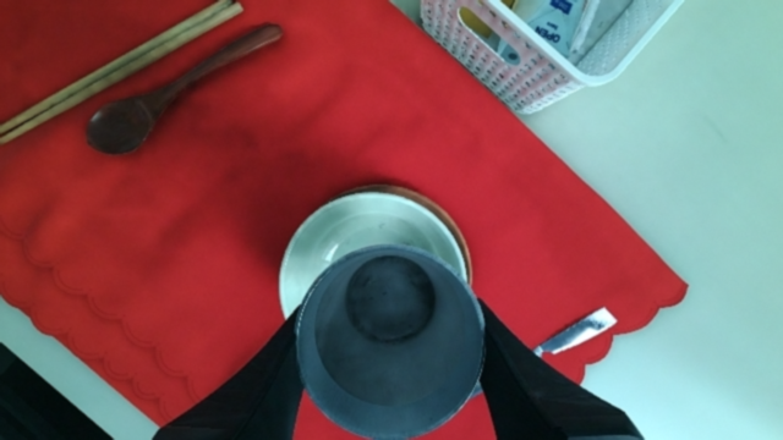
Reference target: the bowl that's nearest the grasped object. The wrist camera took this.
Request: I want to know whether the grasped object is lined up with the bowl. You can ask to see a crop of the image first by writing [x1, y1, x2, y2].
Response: [170, 70, 540, 440]
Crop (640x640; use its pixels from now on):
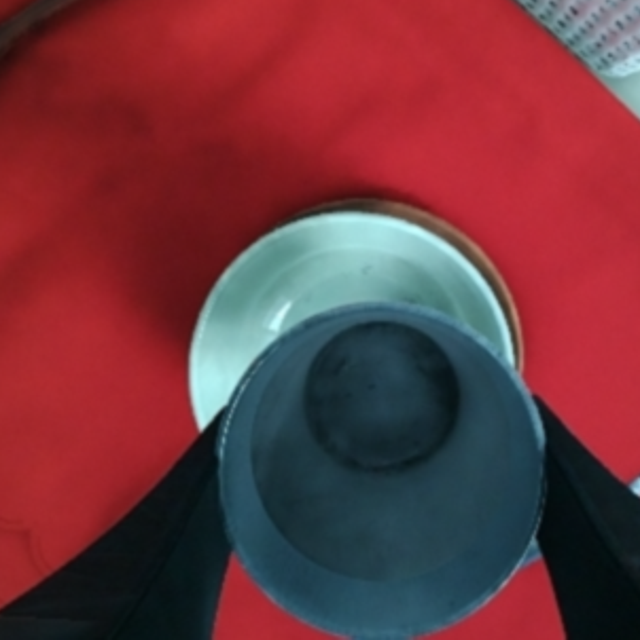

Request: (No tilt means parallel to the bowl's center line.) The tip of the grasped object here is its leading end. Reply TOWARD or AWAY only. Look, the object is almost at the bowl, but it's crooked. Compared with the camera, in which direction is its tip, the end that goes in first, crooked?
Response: AWAY

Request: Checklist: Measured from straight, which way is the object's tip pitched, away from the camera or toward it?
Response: The tip is pitched 4° away from the camera.

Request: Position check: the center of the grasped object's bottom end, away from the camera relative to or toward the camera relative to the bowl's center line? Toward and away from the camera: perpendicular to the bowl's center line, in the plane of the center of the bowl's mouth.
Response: away

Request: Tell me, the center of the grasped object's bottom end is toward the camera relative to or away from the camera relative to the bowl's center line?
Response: away

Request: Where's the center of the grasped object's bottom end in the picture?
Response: (381, 395)

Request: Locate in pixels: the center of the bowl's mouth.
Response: (351, 375)

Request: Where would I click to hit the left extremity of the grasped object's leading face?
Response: (307, 386)

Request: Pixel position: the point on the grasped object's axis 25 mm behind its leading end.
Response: (381, 411)

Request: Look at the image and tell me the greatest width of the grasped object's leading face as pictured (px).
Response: 150

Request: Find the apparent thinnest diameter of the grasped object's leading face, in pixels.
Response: 148

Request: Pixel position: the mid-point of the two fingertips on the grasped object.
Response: (381, 427)

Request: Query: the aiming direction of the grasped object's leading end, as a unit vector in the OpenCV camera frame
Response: [0.00, 0.05, 1.00]

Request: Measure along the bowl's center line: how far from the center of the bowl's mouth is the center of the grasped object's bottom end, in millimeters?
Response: Can't tell exactly from nearly end-on: about 0 to 15 mm. A look from the side would settle it.

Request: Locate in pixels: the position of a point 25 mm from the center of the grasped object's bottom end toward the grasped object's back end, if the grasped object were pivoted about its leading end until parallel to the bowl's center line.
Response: (381, 416)

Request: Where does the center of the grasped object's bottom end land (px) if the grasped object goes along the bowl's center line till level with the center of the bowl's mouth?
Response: (381, 392)
